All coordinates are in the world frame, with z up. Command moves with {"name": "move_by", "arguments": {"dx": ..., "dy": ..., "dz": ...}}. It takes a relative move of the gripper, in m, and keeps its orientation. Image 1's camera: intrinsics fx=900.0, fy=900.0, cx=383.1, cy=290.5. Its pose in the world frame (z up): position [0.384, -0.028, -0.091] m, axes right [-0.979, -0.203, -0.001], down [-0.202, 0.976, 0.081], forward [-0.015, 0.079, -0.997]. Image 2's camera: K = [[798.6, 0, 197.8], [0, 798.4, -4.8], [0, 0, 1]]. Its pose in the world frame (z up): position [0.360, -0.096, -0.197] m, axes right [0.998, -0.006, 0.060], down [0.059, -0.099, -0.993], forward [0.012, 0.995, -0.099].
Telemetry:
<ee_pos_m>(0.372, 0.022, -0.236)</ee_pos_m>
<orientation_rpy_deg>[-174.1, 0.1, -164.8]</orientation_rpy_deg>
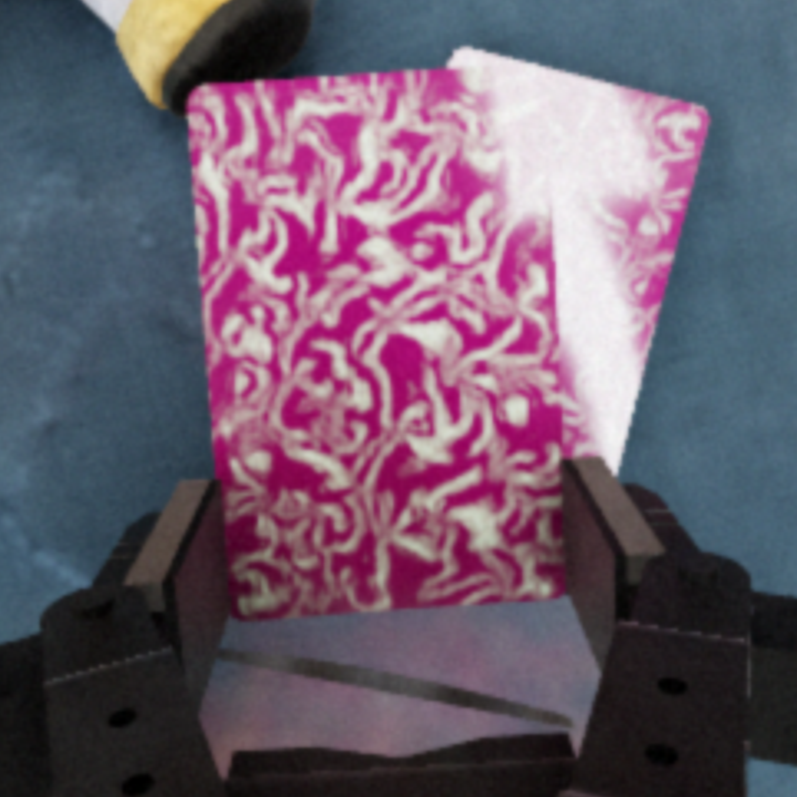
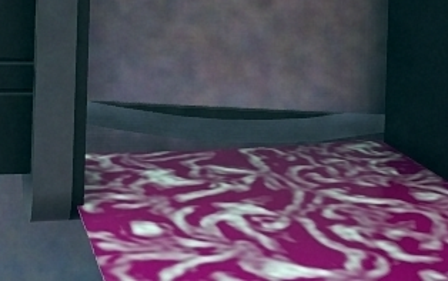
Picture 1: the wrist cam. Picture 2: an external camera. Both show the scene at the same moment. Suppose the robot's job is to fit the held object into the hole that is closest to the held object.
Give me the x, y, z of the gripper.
(0.372, 0.022, -0.236)

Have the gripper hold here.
{"name": "move_by", "arguments": {"dx": 0.000, "dy": 0.000, "dz": 0.000}}

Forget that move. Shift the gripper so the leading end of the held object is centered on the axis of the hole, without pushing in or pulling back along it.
{"name": "move_by", "arguments": {"dx": 0.000, "dy": 0.000, "dz": 0.001}}
